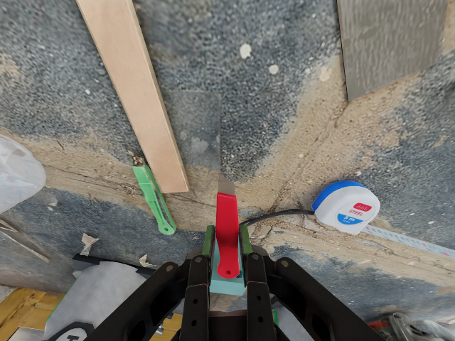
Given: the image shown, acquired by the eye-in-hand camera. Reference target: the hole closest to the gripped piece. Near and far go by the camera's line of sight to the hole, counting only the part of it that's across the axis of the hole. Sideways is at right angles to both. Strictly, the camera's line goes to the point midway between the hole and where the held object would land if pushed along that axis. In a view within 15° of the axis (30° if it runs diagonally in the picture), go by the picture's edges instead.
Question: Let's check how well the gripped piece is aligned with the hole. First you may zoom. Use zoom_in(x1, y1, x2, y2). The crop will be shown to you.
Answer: zoom_in(190, 220, 290, 320)
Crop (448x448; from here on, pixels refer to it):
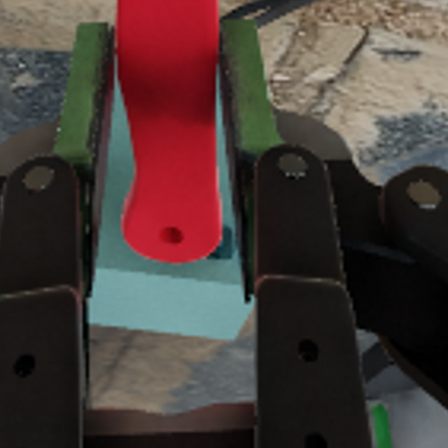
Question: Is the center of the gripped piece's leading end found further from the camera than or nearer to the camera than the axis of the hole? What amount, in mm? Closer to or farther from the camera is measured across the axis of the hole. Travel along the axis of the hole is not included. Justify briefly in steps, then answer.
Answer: Leading end at (172, 250), hole at (187, 237)
Gap along the axis ≈ 13.1 mm
Pushed straight in, it lands at (163, 272)
Its miss has a component of 43.8 px nearer to the camera
Scale that way ≈ 3.77 px/mm
Offset = 43.8 / 3.77 = 11.6 mm
Answer: 11.6 mm nearer
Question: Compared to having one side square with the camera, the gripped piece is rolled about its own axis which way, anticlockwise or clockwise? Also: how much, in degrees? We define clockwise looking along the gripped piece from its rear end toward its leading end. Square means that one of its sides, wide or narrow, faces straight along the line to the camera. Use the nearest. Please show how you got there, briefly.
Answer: Across its leading end, its midline runs from (150, 249) to (194, 251)
Square to the camera, that would run from (150, 251) to (194, 249)
So it's rolled about 5° clockwise
Answer: 5° clockwise
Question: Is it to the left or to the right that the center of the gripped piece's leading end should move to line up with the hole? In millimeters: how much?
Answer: 2.4 mm right
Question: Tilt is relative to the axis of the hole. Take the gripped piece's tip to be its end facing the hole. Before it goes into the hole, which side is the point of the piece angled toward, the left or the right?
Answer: It's angled toward the right.
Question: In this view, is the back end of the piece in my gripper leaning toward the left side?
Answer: Yes
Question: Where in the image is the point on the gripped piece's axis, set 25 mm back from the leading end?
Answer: (170, 193)
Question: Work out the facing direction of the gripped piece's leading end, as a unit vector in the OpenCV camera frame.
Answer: [0.02, 0.89, 0.46]
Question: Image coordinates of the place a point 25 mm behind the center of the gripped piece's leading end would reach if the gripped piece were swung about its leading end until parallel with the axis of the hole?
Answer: (192, 202)
